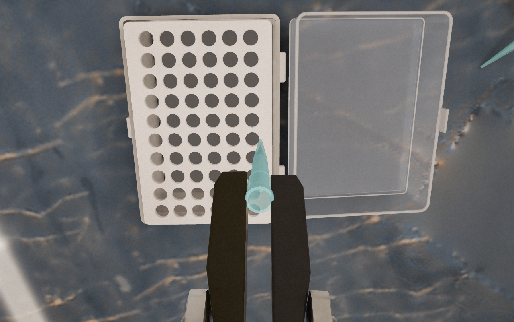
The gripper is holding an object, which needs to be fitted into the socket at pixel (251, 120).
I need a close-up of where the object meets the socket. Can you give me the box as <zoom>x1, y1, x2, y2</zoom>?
<zoom>200, 90, 300, 190</zoom>
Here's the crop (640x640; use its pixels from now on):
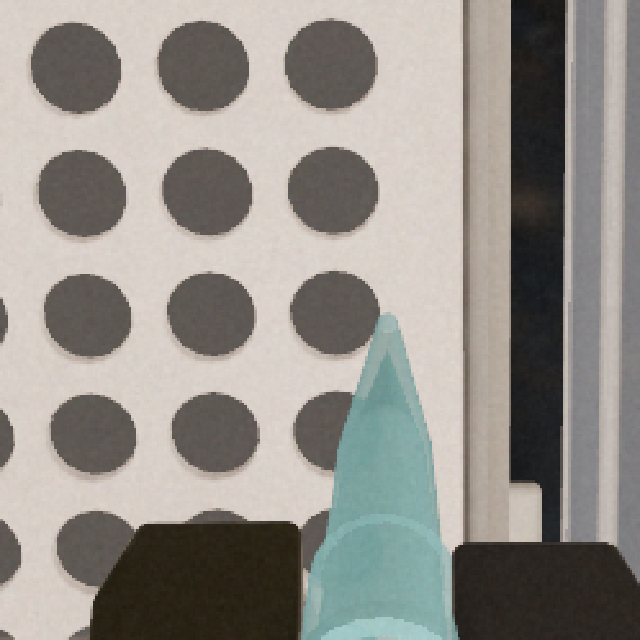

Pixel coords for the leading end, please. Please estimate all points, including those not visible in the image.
x=387, y=322

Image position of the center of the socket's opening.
x=332, y=193

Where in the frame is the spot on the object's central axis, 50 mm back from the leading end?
x=383, y=559

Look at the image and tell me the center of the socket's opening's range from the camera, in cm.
20.6 cm

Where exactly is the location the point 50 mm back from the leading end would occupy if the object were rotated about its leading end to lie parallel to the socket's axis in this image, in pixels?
x=387, y=533

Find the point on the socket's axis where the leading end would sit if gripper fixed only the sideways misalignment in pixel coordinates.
x=327, y=242

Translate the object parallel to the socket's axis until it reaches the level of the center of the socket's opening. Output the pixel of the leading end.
x=387, y=266

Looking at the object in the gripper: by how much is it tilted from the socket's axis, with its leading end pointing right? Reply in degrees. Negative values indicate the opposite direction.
0.3

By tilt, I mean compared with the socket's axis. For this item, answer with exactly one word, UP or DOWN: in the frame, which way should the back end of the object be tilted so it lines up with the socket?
UP

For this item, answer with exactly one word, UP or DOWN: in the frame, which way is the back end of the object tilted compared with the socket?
DOWN

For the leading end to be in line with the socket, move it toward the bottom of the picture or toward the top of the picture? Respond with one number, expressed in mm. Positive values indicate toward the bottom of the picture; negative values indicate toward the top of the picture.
-6

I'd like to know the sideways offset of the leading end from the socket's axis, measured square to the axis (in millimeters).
8 mm
